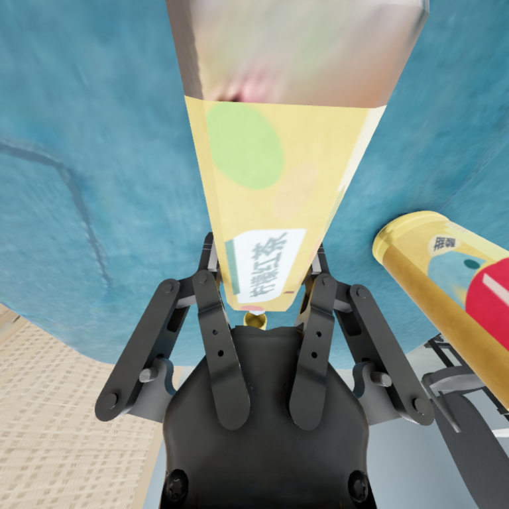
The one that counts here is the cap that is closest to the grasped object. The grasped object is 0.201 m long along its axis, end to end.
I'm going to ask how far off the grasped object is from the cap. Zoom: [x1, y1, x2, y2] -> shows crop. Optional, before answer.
[210, 230, 320, 340]
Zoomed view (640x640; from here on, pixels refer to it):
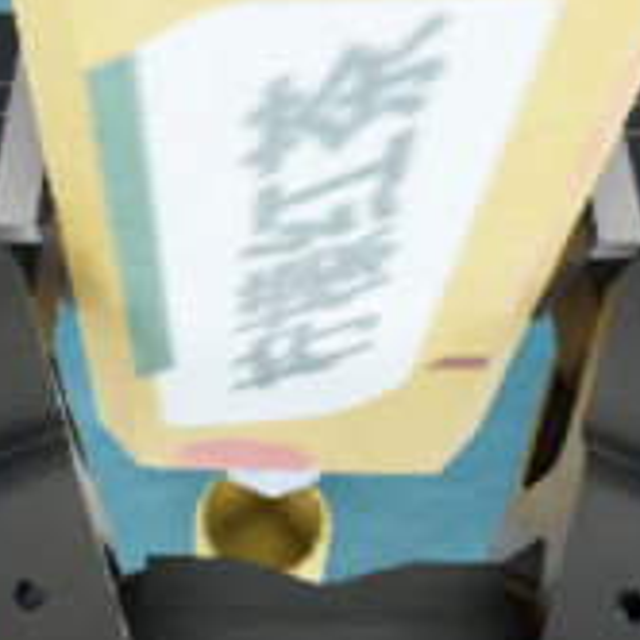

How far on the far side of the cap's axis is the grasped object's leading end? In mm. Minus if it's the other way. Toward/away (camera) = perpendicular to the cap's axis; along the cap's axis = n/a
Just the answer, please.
3

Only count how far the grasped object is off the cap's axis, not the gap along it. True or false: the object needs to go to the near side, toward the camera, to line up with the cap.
True

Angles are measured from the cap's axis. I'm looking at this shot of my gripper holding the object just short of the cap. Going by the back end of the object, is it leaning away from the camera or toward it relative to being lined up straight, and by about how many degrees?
Toward the camera, 11°

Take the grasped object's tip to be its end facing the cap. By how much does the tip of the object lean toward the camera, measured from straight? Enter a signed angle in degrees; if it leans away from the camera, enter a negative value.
-11°

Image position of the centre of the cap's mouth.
[262, 517]

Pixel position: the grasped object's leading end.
[273, 438]

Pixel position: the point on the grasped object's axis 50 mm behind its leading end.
[287, 310]

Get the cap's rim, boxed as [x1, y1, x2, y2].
[204, 466, 321, 573]

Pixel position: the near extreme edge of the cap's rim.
[257, 574]

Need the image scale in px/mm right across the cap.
4.6

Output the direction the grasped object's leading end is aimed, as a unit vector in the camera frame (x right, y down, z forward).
[-0.03, 0.65, 0.76]

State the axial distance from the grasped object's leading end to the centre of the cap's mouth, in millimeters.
24 mm

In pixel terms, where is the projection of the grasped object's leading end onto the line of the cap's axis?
[268, 452]

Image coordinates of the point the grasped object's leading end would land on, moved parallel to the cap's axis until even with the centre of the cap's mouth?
[267, 503]

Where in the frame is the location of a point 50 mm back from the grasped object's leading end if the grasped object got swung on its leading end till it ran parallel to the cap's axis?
[289, 267]

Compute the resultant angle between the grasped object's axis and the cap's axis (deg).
11 deg
